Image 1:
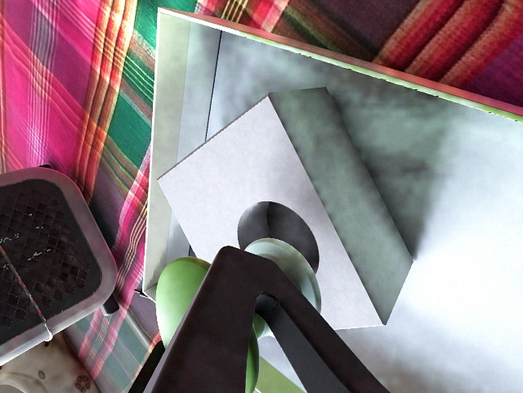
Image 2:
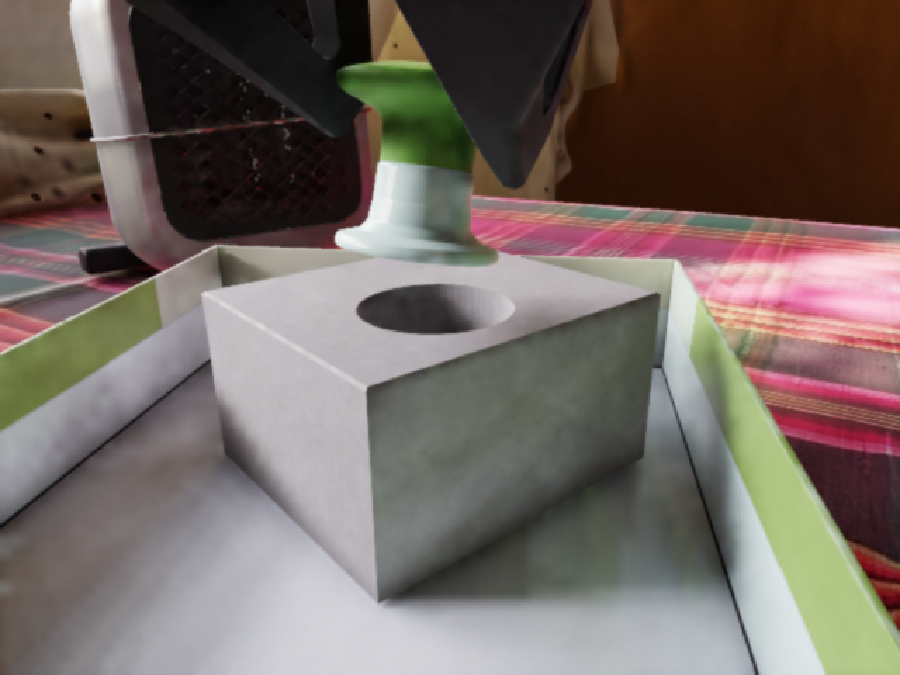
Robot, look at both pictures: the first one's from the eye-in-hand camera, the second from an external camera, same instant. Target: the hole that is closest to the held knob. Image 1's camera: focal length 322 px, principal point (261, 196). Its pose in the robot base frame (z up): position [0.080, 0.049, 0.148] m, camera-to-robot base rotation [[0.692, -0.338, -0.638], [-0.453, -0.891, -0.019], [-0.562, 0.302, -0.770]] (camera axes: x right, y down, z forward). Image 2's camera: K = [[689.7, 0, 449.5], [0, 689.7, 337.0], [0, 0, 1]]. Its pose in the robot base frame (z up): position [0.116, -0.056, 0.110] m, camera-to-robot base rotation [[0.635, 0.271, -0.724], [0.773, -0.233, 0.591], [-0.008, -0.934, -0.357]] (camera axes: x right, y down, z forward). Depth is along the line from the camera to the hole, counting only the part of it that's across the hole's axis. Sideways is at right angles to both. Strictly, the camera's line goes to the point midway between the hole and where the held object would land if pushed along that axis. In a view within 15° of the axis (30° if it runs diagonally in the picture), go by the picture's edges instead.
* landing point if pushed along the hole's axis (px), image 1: (299, 266)
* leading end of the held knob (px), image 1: (277, 287)
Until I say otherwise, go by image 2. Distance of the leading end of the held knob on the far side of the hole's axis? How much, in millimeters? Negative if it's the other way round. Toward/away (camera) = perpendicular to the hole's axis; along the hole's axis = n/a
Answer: -10.0
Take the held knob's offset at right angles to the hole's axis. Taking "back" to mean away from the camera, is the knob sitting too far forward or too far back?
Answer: too far forward
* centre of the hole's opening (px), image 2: (435, 306)
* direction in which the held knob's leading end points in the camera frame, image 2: [-0.13, 0.97, 0.22]
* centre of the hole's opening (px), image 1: (275, 246)
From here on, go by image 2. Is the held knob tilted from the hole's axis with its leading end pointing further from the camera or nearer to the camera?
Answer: nearer
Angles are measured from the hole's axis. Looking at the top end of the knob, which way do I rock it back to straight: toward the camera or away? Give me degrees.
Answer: Toward the camera, 8°
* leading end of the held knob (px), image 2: (416, 253)
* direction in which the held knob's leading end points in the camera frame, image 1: [0.65, -0.13, 0.75]
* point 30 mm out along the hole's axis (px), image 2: (432, 160)
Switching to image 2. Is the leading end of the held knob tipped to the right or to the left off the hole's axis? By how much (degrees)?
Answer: 8 degrees left
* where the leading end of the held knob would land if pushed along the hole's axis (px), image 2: (418, 322)
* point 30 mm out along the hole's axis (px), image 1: (217, 292)
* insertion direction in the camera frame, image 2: [0.01, 0.93, 0.36]
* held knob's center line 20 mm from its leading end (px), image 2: (429, 144)
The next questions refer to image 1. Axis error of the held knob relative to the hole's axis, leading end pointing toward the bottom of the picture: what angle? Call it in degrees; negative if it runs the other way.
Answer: 11
